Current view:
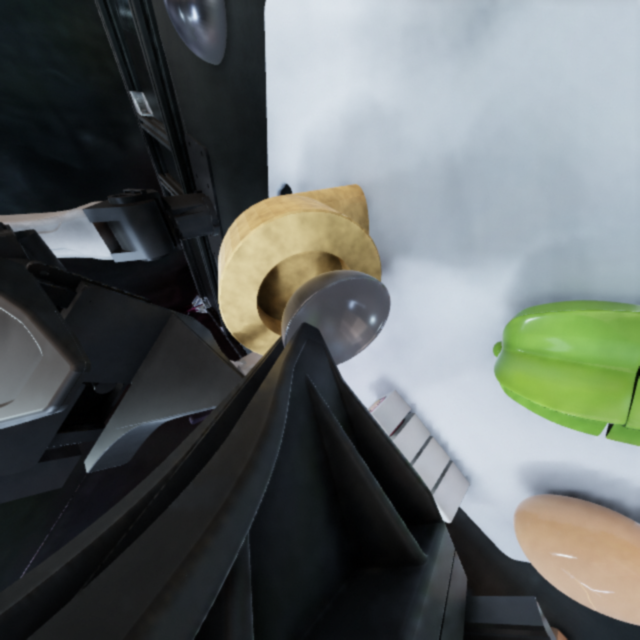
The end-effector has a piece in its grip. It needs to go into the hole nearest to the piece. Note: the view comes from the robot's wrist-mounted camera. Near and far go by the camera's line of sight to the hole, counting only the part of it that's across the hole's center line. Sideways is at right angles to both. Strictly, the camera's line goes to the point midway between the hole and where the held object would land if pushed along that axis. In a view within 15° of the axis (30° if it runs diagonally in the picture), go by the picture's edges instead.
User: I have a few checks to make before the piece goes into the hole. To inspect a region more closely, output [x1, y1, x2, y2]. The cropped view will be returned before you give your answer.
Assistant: [210, 170, 440, 400]
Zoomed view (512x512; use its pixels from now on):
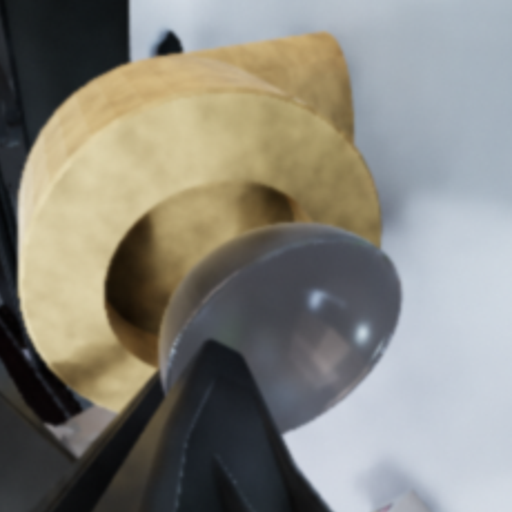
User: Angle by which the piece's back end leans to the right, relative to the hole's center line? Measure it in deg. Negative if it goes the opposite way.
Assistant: 2
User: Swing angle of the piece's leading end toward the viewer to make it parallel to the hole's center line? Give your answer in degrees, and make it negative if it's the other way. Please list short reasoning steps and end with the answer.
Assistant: If it were straight, the piece would be seen about 37° from end-on
It's seen about 42° from end-on
Its back end leans 42 - 37 = 5° away from the viewer, so its leading end points toward the viewer
So: -5
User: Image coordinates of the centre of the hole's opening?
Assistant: (221, 289)
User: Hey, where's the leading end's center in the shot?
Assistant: (238, 282)
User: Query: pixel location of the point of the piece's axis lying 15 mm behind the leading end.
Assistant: (267, 320)
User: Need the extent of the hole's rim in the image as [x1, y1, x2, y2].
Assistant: [103, 180, 323, 374]
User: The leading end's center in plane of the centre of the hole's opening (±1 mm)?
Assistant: Yes
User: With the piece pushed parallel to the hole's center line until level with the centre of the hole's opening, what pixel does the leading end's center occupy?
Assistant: (237, 281)
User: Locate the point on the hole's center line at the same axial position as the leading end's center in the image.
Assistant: (222, 291)
